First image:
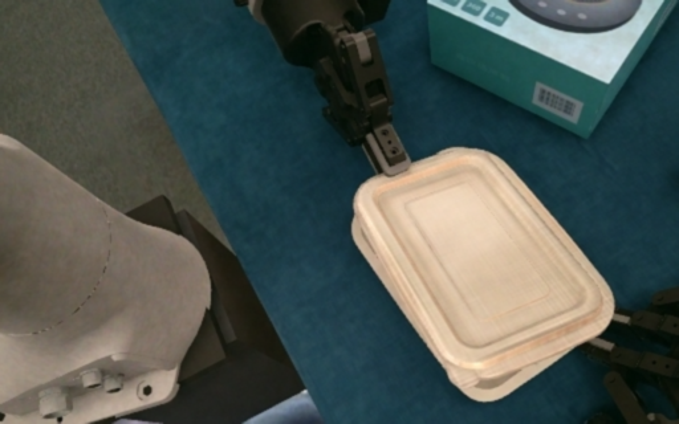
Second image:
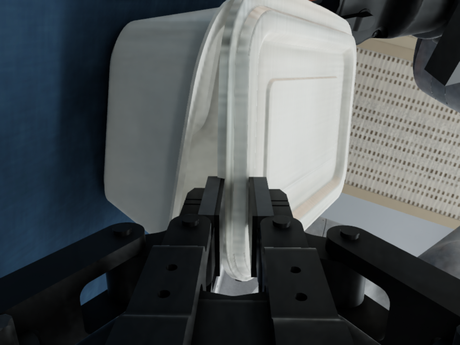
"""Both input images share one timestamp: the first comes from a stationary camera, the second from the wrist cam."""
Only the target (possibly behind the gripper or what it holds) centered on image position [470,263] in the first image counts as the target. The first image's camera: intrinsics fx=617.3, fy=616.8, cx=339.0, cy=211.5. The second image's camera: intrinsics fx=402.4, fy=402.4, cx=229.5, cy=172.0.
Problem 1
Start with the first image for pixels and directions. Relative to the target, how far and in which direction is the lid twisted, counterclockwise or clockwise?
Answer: It's twisted 9° clockwise.
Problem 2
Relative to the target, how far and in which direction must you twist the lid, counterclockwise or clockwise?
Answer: Twist it 9° counterclockwise.
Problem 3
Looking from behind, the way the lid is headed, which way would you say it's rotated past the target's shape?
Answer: Clockwise.
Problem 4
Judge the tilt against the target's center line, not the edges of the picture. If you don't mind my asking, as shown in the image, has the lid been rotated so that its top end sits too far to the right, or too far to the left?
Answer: Its top end sits 4° too far to the right.
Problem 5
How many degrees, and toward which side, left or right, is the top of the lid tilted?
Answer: 4 degrees, right
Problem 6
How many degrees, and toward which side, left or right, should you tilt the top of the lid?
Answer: 4 degrees, left
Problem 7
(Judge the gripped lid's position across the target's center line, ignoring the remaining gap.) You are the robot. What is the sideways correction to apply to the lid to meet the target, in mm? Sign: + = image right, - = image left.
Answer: -1 mm
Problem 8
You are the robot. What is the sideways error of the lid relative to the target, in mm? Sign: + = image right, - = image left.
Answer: +1 mm
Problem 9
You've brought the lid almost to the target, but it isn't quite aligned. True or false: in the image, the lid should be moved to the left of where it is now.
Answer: True
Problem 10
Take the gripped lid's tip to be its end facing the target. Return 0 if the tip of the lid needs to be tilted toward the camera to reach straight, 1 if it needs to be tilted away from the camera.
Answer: 1
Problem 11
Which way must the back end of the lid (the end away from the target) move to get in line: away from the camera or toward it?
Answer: Toward it
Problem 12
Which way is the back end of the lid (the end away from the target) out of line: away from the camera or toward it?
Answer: Away from the camera
